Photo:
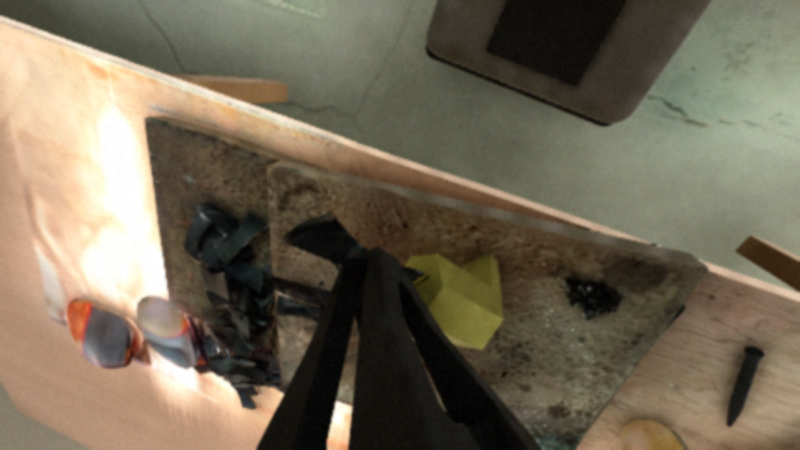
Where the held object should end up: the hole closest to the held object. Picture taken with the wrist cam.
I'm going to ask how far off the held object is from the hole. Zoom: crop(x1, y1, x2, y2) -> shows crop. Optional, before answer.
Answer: crop(290, 200, 480, 390)
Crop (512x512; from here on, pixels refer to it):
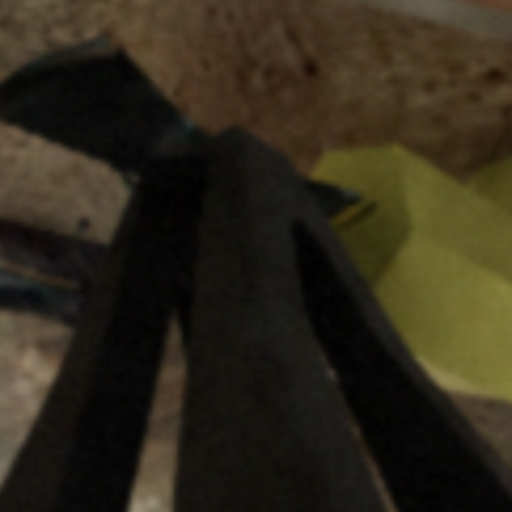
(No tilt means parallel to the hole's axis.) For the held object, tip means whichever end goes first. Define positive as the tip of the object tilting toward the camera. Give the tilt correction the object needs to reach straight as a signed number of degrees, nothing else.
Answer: 16
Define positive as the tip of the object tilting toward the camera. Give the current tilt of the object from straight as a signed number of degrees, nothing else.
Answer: -16
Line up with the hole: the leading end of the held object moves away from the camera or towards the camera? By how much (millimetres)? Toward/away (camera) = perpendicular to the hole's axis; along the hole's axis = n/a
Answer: 0.4 mm towards
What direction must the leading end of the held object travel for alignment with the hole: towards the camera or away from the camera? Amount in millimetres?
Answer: 0.4 mm towards
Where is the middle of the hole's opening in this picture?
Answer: (335, 231)
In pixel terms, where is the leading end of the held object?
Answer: (320, 222)
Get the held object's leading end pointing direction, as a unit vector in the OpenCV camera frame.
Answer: [0.56, 0.43, 0.71]
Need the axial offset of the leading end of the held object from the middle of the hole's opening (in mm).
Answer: 3.4
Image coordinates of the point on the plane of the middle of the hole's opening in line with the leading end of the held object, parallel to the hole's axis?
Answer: (334, 230)
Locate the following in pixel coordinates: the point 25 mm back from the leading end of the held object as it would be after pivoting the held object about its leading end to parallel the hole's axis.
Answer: (202, 161)
